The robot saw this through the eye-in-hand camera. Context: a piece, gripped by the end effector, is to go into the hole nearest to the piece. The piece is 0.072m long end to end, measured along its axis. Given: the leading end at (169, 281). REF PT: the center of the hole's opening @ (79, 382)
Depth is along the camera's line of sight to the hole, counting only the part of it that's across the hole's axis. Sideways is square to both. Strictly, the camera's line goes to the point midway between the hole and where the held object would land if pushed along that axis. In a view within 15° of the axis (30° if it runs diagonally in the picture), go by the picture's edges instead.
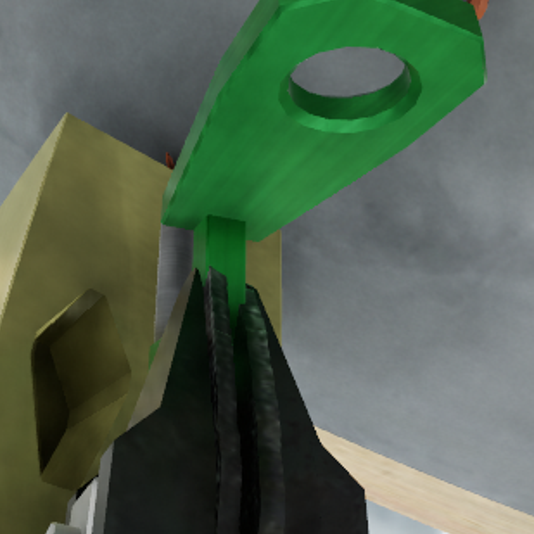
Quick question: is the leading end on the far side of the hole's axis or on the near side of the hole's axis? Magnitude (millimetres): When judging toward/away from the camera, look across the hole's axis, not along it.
far side, 20.9 mm
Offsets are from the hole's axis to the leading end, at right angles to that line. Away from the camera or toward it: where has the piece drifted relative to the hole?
Away from it
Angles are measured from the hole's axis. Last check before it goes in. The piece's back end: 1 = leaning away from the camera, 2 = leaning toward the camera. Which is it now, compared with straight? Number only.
2
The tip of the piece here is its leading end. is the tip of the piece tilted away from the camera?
yes
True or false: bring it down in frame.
True
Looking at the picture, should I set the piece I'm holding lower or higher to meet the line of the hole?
lower
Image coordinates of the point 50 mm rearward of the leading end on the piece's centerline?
(308, 144)
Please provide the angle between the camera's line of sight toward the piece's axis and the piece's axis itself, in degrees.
25°
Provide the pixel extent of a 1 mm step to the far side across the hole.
5.0
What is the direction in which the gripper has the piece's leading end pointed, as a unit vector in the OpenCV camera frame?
[-0.34, 0.38, 0.86]
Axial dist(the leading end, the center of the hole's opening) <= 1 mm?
no
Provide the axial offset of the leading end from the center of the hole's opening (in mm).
10.6 mm
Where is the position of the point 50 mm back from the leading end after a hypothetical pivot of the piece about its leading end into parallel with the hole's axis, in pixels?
(380, 109)
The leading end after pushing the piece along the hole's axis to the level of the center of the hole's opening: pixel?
(138, 306)
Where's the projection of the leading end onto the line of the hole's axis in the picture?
(109, 360)
